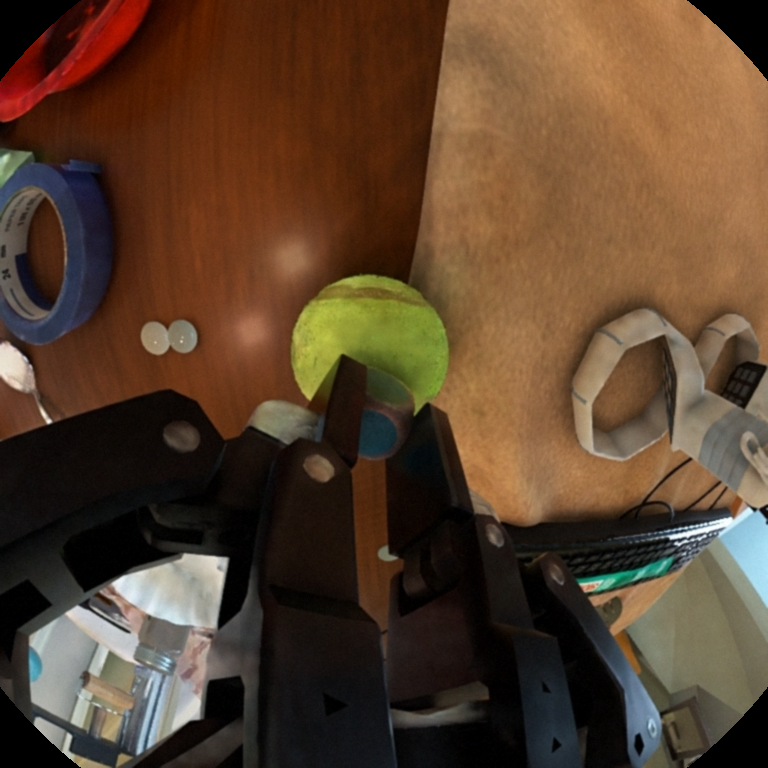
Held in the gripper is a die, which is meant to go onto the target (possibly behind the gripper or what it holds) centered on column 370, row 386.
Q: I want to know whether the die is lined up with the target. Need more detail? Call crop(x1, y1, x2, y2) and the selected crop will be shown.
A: crop(310, 340, 430, 460)
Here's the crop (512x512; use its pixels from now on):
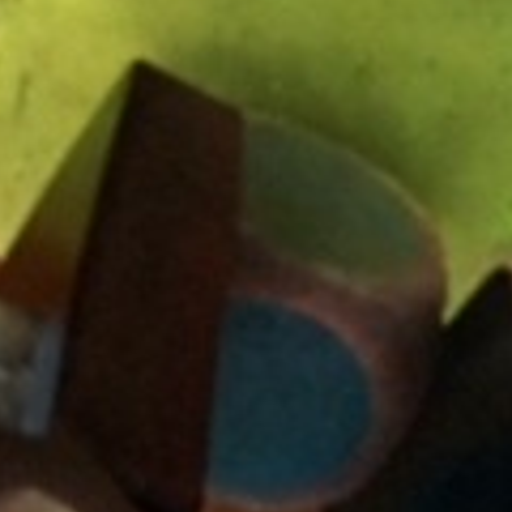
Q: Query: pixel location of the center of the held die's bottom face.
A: (265, 234)
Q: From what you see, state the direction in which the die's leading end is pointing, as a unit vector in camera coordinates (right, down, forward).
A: [-0.04, -0.45, 0.89]
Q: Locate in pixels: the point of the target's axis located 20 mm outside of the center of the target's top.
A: (258, 340)
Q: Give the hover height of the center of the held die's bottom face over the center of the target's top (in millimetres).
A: 5
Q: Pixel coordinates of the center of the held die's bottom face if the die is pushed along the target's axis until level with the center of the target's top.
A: (265, 202)
